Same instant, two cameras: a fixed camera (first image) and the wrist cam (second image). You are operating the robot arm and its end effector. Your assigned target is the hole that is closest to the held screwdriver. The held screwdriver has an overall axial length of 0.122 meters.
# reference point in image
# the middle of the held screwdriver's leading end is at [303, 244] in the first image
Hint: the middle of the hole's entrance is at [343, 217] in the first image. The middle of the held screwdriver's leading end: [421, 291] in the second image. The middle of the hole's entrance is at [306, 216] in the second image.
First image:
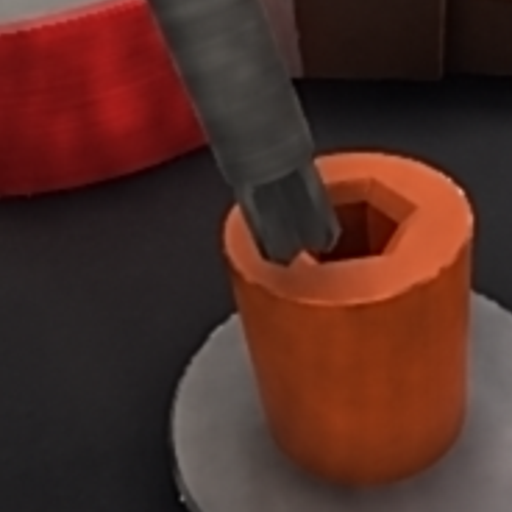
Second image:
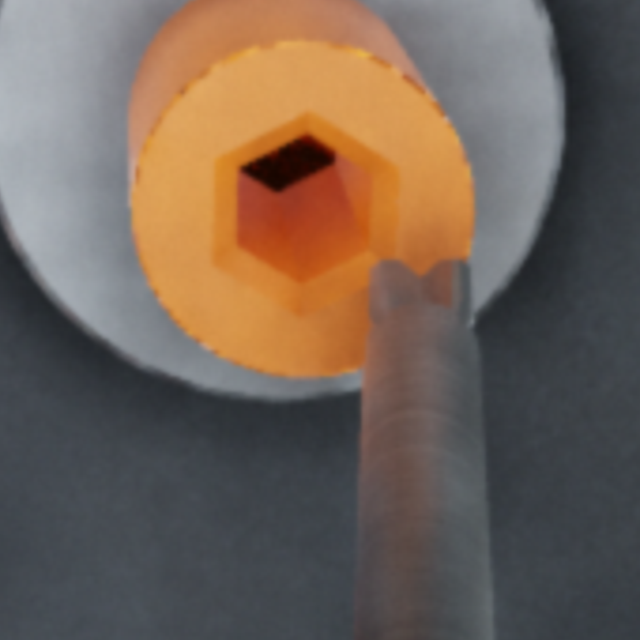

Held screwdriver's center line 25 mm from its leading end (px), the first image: [207, 9]
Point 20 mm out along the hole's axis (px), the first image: [325, 53]
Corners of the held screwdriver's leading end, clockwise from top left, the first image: [264, 239], [331, 214], [345, 250], [272, 277]
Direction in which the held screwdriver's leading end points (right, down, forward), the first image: [0.36, 0.80, 0.47]
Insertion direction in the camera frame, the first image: [0.17, 0.78, 0.60]
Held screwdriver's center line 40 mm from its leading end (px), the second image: [423, 583]
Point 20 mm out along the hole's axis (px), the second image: [329, 290]
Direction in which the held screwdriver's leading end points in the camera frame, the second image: [-0.06, -0.62, 0.78]
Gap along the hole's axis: 4 mm
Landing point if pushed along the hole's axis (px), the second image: [414, 276]
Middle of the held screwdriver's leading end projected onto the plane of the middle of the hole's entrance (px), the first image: [307, 275]

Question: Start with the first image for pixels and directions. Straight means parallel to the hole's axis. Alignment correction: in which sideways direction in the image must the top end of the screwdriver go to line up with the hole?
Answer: Right

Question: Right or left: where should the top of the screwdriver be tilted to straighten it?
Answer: right

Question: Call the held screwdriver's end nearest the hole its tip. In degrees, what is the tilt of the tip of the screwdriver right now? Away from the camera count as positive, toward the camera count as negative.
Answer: -6.5°

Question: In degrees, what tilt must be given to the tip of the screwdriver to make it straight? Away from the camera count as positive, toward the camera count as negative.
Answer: +6.5°

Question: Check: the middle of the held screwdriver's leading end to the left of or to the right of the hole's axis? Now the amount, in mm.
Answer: Left, 5 mm

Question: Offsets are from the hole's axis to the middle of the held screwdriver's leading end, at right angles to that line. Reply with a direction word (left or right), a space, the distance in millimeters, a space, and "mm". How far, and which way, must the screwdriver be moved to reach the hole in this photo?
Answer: right 5 mm

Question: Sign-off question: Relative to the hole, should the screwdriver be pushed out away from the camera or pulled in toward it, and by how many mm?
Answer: Out away from the camera, 9 mm

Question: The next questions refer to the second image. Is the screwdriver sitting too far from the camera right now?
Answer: Yes

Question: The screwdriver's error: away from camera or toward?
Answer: Away from the camera.
